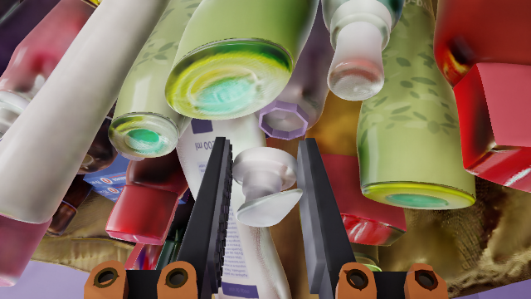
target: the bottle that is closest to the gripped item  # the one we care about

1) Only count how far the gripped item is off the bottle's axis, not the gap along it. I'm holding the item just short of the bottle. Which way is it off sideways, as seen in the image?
Left.

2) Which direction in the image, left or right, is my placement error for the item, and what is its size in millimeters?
Left, 5 mm

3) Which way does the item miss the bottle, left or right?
left

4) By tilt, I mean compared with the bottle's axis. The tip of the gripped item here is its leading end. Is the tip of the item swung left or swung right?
It's swung left.

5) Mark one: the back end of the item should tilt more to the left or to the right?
left

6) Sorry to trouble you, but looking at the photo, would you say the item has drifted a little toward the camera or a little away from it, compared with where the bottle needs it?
away

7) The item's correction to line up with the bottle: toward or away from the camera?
Toward

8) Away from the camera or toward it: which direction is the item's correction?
Toward the camera.
